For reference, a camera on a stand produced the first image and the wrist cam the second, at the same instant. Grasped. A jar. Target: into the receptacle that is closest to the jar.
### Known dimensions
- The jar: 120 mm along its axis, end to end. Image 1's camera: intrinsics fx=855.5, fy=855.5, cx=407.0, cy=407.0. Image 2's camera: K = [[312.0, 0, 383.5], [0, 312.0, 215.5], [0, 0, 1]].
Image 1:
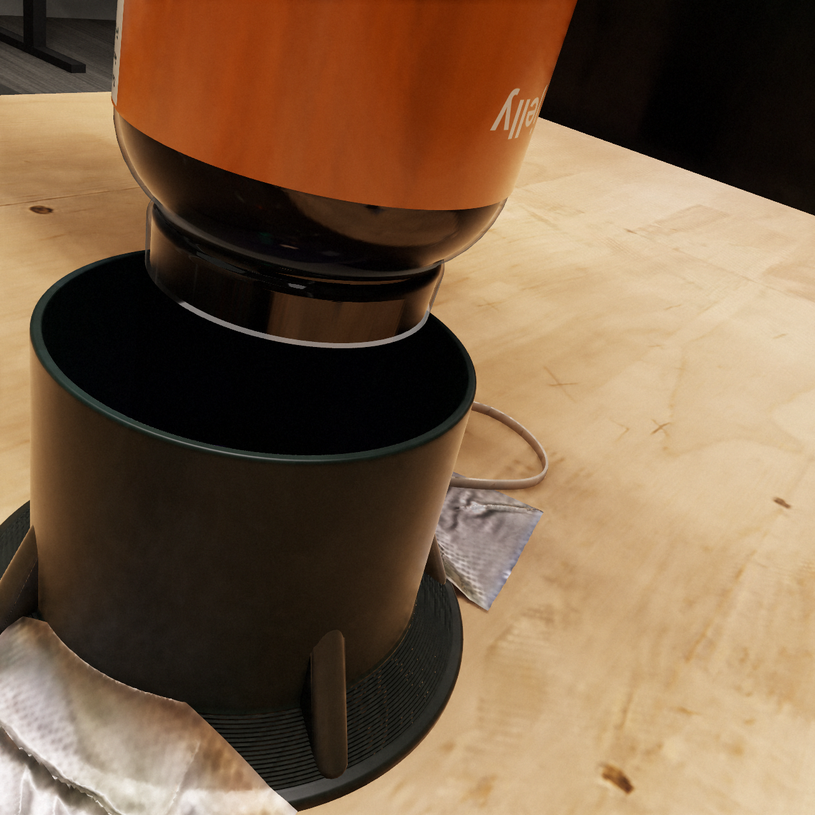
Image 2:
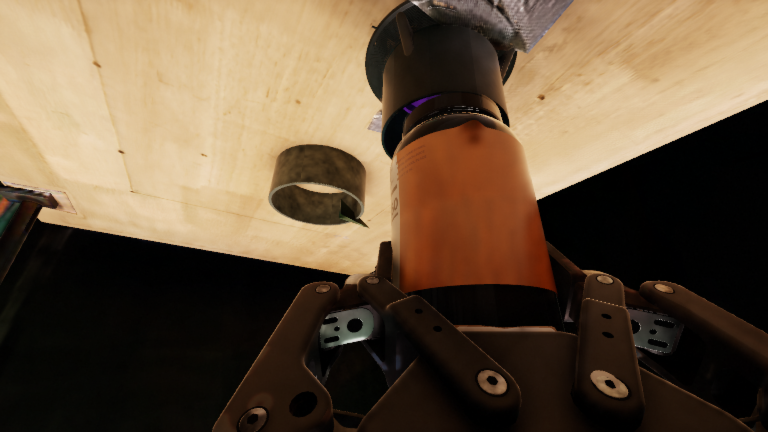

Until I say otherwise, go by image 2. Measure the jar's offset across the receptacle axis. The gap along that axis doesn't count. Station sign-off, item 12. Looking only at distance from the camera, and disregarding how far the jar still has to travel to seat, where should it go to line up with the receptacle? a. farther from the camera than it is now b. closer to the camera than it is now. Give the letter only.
a
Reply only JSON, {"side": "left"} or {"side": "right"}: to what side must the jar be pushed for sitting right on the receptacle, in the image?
{"side": "left"}
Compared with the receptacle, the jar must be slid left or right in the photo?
Left
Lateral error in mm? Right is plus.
4.4 mm
